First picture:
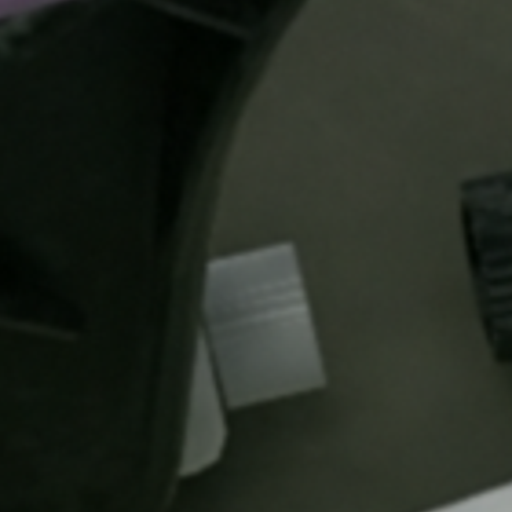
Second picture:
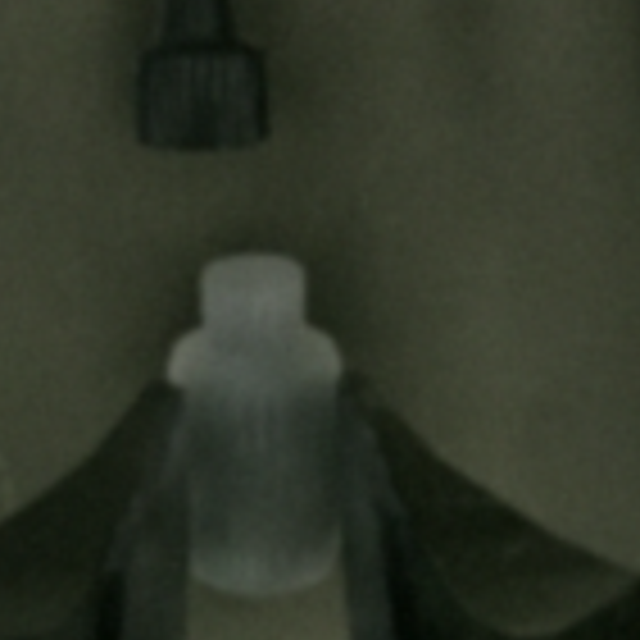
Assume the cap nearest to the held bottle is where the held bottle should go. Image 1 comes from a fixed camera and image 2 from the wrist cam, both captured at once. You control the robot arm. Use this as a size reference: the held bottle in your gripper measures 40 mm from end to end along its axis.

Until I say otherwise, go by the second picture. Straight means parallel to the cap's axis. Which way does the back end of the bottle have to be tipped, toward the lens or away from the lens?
Toward the lens

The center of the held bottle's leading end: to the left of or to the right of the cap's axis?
Right

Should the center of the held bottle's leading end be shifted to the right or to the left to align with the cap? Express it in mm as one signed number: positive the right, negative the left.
-5.1

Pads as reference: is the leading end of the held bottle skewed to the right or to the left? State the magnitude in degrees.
Right, 1 degree

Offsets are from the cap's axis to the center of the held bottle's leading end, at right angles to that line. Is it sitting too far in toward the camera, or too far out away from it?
Too far in toward the camera

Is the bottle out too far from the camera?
No
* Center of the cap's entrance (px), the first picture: (477, 273)
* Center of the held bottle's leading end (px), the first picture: (308, 313)
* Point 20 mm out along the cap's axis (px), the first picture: (239, 321)
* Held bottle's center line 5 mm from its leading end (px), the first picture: (249, 328)
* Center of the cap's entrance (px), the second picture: (203, 139)
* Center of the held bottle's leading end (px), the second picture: (252, 272)
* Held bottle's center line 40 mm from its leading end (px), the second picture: (259, 556)
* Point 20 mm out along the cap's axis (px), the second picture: (211, 300)
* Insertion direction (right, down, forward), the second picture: [-0.04, -0.96, -0.26]
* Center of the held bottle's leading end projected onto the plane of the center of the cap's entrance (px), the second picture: (247, 147)
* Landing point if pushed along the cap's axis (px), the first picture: (486, 277)
